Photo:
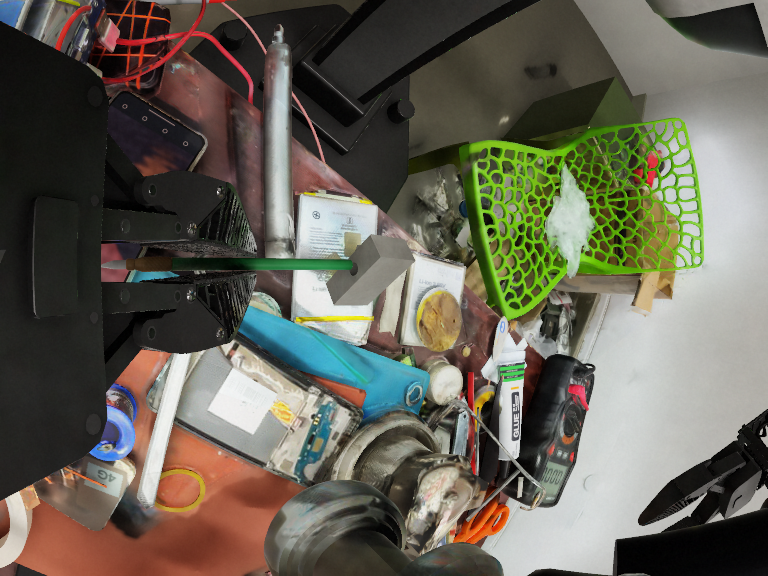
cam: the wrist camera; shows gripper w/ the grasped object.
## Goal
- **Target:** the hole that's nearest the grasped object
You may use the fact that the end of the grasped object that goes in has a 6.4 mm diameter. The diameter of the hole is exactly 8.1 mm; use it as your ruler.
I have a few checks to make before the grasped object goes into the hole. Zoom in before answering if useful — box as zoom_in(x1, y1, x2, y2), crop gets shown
zoom_in(280, 200, 380, 300)
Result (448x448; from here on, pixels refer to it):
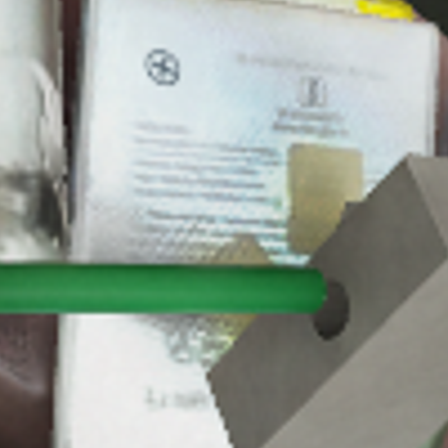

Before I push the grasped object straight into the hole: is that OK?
Not yet. Swing the grasped object's rear end 3 degrees toward the top of the picture, pivoting on its leading end. Shift the grasped object 2.5 mm toward the bottom of the picture and 1.7 mm nearer to the camera. Then push it straight in.

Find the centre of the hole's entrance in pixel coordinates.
(329, 309)

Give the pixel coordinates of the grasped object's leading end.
(313, 289)

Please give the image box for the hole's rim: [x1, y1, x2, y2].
[310, 279, 349, 339]

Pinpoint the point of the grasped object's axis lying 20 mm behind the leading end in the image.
(194, 288)

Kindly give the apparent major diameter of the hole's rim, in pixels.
59

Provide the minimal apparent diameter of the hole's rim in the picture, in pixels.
38

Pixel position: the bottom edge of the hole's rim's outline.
(327, 339)

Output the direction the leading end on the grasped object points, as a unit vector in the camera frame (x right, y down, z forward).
[0.71, -0.03, 0.70]

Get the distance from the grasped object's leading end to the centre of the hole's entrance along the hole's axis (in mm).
1.7

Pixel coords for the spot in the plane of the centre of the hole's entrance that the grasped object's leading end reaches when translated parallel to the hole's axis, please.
(323, 290)
